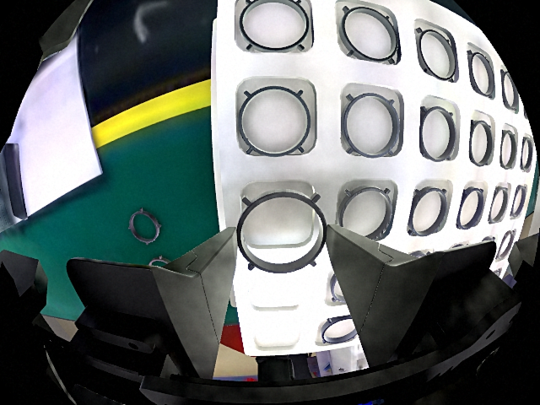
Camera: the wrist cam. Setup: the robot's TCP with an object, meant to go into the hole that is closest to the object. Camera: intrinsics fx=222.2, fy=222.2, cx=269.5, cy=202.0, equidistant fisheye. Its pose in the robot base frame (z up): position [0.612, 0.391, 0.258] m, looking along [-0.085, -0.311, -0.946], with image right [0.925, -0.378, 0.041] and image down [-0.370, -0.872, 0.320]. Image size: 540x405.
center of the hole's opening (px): (278, 216)
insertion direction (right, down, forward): [-0.04, -0.32, 0.95]
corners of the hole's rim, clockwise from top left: (238, 180), (316, 178), (312, 247), (243, 249)
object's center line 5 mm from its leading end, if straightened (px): (282, 235)
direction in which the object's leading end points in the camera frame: [-0.05, -0.31, 0.95]
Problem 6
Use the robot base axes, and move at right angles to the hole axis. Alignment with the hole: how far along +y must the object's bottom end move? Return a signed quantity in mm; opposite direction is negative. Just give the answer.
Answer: -7.5
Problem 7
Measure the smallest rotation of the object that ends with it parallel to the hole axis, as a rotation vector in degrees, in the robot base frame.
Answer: [1, 0, 0]
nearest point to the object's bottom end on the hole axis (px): (283, 243)
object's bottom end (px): (281, 230)
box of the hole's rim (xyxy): [238, 178, 316, 249]
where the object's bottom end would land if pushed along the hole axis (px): (276, 206)
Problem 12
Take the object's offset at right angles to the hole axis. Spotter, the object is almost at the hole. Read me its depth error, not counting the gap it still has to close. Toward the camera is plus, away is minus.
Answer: +7.7 mm
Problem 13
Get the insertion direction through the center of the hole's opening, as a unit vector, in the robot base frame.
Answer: [0.00, 0.00, -1.00]
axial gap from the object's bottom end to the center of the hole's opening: 38.6 mm
